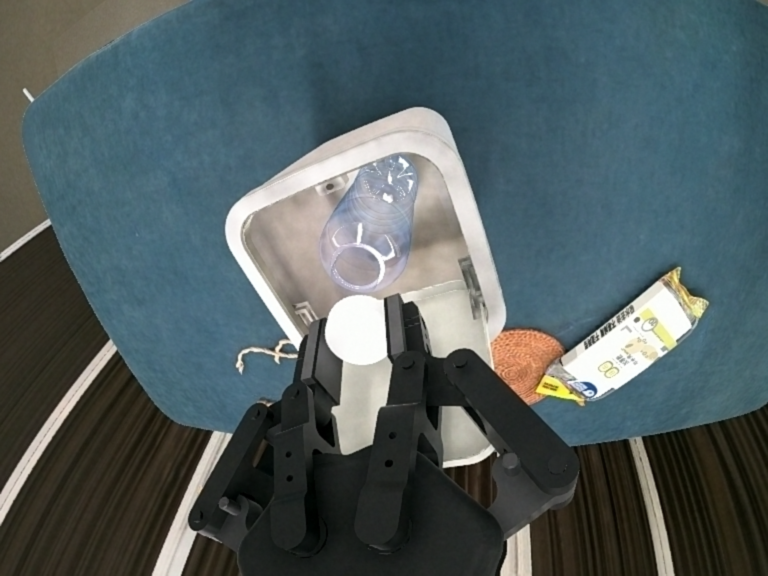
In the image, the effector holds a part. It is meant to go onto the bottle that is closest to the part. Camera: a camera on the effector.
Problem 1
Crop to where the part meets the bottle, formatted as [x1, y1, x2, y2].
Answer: [250, 210, 440, 400]
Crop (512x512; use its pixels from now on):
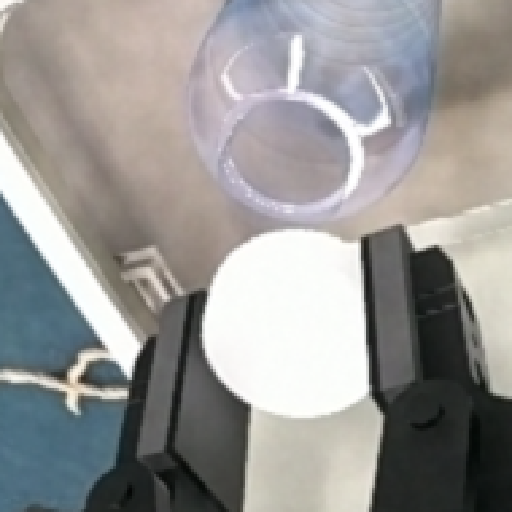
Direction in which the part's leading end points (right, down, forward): [0.05, -0.45, 0.89]

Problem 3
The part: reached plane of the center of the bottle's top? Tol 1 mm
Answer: No

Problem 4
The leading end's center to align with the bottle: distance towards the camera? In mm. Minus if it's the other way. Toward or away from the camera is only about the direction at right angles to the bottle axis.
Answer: 2

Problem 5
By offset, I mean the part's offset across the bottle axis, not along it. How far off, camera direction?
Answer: 2 mm too far from the camera.
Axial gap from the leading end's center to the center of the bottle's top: 41 mm

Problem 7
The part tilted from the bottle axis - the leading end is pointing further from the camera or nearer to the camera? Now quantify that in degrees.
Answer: Further, 9 deg
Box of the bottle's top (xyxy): [216, 88, 364, 217]
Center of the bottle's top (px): (289, 155)
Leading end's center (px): (300, 309)
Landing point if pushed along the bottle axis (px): (336, 180)
